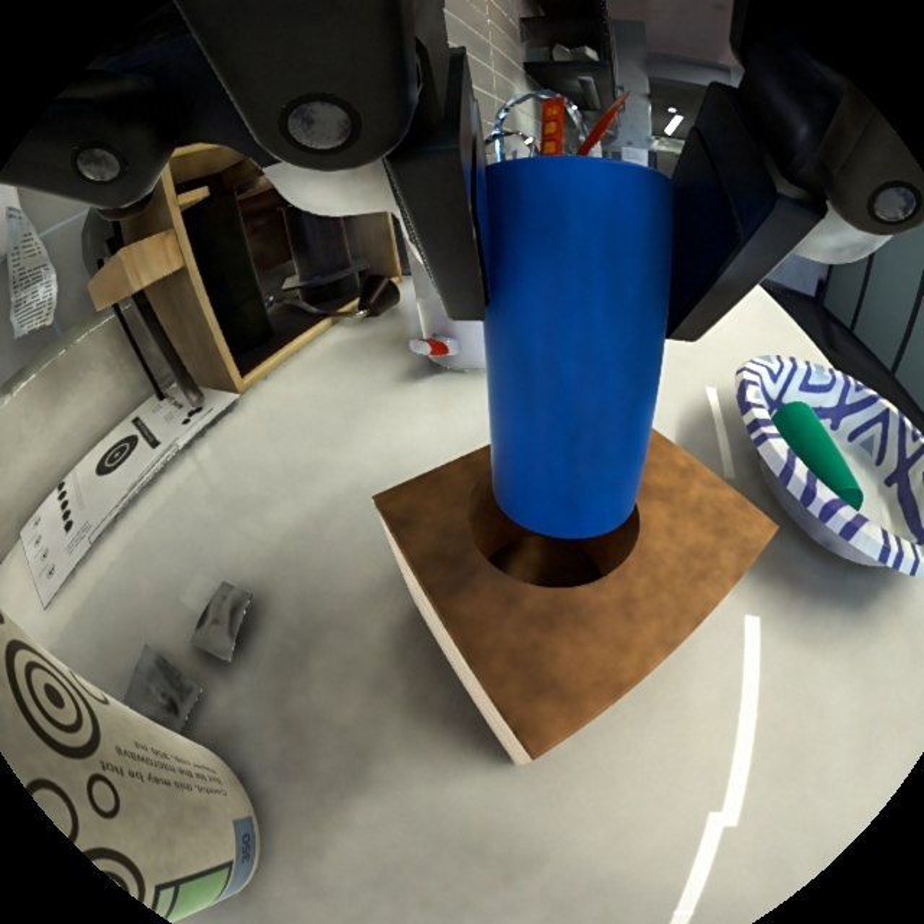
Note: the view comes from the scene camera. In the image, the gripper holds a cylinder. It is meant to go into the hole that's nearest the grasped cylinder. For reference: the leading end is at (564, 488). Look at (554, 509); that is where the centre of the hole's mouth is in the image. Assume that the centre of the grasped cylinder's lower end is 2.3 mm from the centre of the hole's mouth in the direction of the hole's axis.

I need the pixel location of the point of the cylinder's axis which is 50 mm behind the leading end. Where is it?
(578, 232)
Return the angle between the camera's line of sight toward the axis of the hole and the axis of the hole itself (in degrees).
40°
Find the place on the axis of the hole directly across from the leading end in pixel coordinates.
(555, 502)
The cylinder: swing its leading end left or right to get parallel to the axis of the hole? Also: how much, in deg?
Left, 1°
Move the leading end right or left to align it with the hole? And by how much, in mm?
Left, 1.4 mm
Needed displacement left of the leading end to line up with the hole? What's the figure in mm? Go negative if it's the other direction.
1.4
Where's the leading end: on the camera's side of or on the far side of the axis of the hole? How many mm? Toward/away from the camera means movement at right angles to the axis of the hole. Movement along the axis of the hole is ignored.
Far side, 4.1 mm
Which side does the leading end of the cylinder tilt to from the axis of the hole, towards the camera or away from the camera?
Towards
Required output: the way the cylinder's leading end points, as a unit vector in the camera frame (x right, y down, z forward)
[0.07, 0.83, 0.56]
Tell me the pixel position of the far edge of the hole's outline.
(563, 451)
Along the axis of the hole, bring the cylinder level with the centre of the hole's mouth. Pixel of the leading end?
(563, 495)
